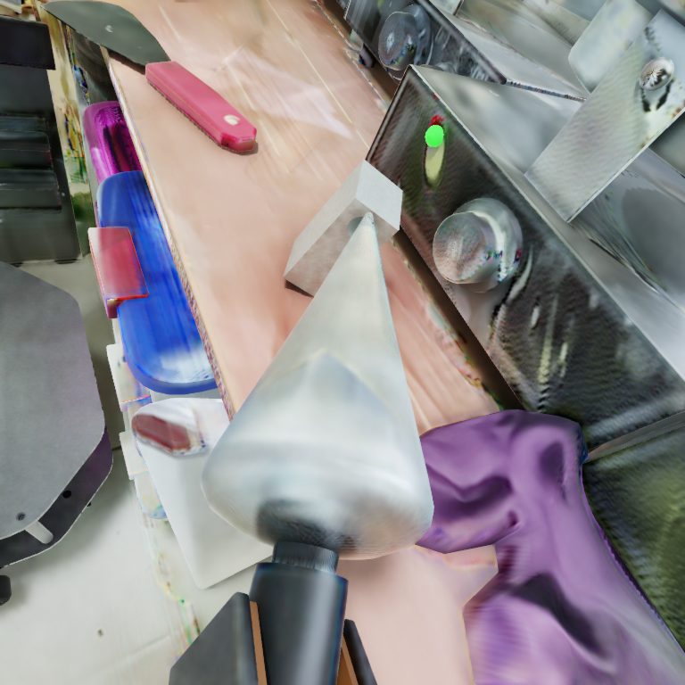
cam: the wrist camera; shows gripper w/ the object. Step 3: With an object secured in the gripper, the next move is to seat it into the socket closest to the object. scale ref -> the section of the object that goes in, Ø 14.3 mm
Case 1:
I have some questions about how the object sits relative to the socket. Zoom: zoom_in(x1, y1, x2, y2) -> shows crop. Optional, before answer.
zoom_in(310, 150, 460, 300)
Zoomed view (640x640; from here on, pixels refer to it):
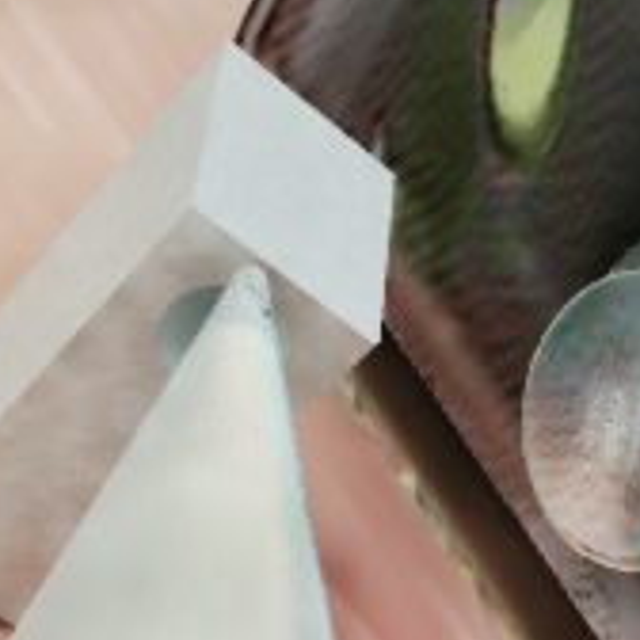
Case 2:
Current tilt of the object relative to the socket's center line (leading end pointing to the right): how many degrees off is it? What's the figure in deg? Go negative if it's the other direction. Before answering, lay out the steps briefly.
Leading end at (251, 271)
50 mm back along its center line: (196, 568)
If it were straight, that would be at (201, 566)
The difference has a component of 4.7 px to the left
At about 10.06 px/mm, that's 4.7 / 10.06 = 0.5 mm
Its rear end leans asin(0.5 / 50) = 1° that way, so its leading end points to the right
Answer: 1
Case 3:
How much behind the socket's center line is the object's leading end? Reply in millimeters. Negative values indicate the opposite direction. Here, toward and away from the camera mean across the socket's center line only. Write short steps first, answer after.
Leading end at (251, 271), socket at (222, 342)
Gap along the axis ≈ 0.5 mm
Pushed straight in, it lands at (252, 269)
Its miss has a component of 77.8 px toward the viewer
Scale that way ≈ 7.11 px/mm
Offset = 77.8 / 7.11 = 10.9 mm
Answer: -10.9
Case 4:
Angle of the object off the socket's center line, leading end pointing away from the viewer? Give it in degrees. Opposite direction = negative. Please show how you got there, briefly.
Leading end at (251, 271)
50 mm back along its center line: (196, 568)
If it were straight, that would be at (201, 566)
The difference has a component of 2.1 px away from the viewer
At about 7.34 px/mm, that's 2.1 / 7.34 = 0.3 mm
Its rear end leans asin(0.3 / 50) = 0° that way
Answer: 0
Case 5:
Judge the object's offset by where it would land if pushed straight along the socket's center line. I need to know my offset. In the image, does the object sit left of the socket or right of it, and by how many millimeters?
Right of it, 2.0 mm
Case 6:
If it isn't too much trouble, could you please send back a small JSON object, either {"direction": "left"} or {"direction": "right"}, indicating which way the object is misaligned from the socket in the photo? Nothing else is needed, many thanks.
{"direction": "right"}
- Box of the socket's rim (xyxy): [156, 285, 288, 396]
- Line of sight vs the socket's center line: 37°
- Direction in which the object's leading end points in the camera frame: [0.15, -0.78, 0.60]
